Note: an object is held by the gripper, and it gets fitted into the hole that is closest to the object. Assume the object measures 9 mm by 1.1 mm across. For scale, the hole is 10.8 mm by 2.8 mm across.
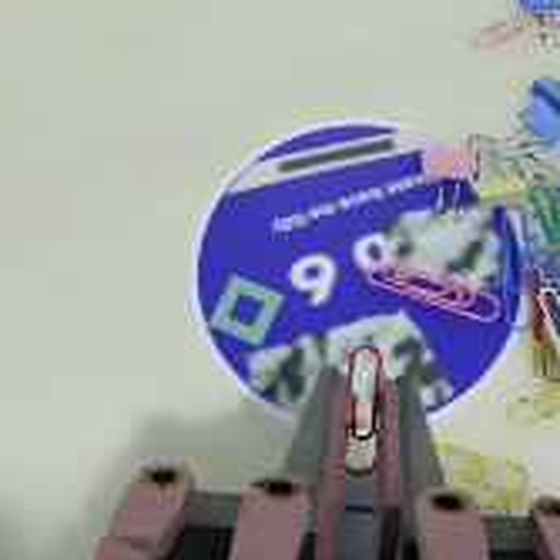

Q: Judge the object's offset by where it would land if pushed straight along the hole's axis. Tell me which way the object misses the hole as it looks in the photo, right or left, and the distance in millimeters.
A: Left, 2.7 millimeters
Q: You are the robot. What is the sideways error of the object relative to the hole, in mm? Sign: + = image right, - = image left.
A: -2.7 mm
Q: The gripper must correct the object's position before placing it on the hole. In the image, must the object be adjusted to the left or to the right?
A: To the right
